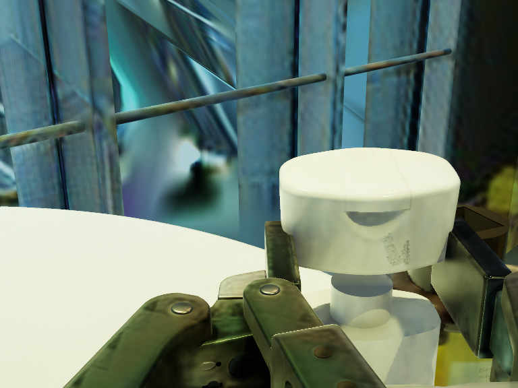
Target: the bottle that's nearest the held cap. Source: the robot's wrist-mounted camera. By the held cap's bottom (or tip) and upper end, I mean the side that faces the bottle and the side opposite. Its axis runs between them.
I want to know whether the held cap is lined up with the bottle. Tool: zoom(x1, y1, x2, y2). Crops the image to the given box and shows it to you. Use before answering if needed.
zoom(240, 110, 470, 340)
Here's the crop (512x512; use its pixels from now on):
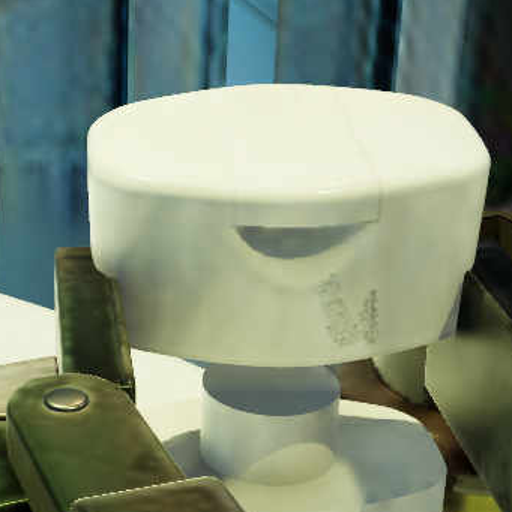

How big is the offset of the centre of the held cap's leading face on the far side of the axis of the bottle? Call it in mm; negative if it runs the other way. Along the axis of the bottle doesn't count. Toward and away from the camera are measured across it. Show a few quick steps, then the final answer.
Bottom at [274, 297], bottle at [270, 380]
Gap along the axis ≈ 13.3 mm
Pushed straight on, it lands at [270, 390]
Its miss has a component of 9.9 px to the near side
Scale that way ≈ 3.64 px/mm
Offset = 9.9 / 3.64 = 2.7 mm
Final answer: -2.7

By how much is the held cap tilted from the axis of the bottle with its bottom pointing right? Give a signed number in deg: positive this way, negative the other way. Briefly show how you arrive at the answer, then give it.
Bottom at [274, 297]
20 mm back along its center line: [283, 157]
If it were straight, that would be at [280, 147]
The difference has a component of 3.2 px right
At about 8.43 px/mm, that's 3.2 / 8.43 = 0.4 mm
Its upper end leans asin(0.4 / 20) = 1° that way, so its bottom points left
Final answer: -1

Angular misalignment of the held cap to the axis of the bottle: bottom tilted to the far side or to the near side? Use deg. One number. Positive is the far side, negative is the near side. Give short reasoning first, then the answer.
Bottom at [274, 297]
20 mm back along its center line: [283, 157]
If it were straight, that would be at [280, 147]
The difference has a component of 7.6 px to the near side
At about 2.6 px/mm, that's 7.6 / 2.6 = 2.9 mm
Its upper end leans asin(2.9 / 20) = 8° that way, so its bottom points to the far side
Final answer: 8

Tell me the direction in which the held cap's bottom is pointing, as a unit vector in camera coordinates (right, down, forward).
[0.03, 0.88, 0.48]

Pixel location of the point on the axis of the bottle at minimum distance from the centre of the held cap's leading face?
[274, 288]
